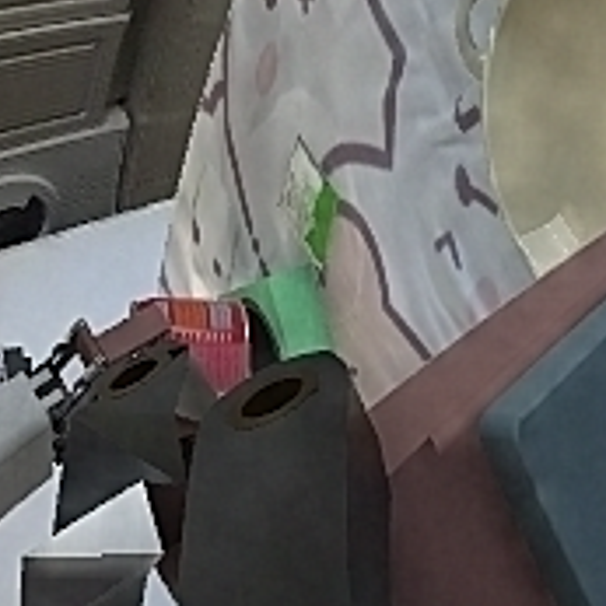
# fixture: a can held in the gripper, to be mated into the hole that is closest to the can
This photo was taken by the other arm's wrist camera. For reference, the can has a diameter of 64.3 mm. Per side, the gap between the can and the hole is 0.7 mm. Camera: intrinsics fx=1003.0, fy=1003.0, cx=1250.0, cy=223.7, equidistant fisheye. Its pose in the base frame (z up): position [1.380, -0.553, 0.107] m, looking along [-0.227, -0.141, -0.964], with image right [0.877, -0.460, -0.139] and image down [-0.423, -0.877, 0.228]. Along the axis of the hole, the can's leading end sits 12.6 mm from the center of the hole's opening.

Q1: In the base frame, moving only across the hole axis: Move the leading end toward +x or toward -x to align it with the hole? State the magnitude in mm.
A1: Hard to tell from this view: probably between 14 mm -x and 11 mm +x. A closer look or another angle would help.

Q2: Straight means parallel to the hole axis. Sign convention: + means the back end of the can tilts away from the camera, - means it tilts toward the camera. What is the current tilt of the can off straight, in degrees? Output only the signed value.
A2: +9

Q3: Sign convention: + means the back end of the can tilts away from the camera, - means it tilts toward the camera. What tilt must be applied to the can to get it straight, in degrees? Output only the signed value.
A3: -9

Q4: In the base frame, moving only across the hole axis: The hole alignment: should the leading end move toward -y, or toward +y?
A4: -y

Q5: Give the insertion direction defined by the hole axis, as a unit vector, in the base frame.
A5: [0.00, 0.00, -1.00]

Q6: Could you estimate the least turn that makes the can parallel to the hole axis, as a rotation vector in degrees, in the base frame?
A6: [20, 4, 0]

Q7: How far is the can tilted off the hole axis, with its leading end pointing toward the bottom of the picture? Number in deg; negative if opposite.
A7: 19

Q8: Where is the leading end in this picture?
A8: (241,347)

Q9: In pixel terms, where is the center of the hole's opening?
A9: (260,353)

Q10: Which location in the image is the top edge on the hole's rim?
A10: (245,308)

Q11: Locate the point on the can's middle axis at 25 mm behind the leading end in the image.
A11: (210,347)

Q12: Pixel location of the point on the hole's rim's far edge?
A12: (246,359)

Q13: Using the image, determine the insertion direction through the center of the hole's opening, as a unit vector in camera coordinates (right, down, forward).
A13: [0.14, -0.23, 0.96]

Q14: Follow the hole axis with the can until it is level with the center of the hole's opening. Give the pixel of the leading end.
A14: (254,341)

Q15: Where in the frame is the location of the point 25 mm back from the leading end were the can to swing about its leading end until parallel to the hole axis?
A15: (214,358)
